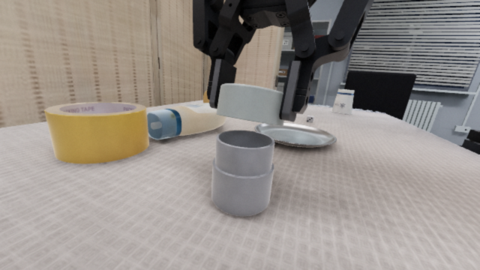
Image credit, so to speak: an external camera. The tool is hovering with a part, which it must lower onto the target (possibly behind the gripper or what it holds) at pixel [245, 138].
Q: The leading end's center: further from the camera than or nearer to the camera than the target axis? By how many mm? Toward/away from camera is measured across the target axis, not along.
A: Can't tell exactly from this view: somewhere between 0.0 mm and 12.0 mm further. A closer look or another angle would help.
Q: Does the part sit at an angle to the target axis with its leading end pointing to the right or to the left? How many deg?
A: Left, 5°
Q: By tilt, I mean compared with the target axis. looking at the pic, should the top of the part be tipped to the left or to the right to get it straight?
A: left
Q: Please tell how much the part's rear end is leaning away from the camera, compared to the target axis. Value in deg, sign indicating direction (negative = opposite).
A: +11
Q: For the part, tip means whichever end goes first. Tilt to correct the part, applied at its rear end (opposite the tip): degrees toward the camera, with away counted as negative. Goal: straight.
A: 11°
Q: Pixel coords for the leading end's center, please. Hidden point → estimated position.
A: [249, 120]
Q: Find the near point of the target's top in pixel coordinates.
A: [244, 148]
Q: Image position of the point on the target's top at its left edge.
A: [216, 135]
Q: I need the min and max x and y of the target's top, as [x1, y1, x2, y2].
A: [216, 130, 275, 148]
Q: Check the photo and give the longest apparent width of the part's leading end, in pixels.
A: 68 px
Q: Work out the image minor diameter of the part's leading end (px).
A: 1 px
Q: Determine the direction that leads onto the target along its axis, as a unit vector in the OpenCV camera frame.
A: [-0.07, 0.95, 0.29]
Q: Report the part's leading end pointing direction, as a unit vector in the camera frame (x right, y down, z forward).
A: [-0.17, 0.98, 0.10]
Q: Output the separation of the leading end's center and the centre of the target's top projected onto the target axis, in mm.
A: 13.4 mm
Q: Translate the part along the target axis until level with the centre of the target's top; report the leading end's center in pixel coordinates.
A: [247, 136]
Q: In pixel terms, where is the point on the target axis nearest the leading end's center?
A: [246, 121]
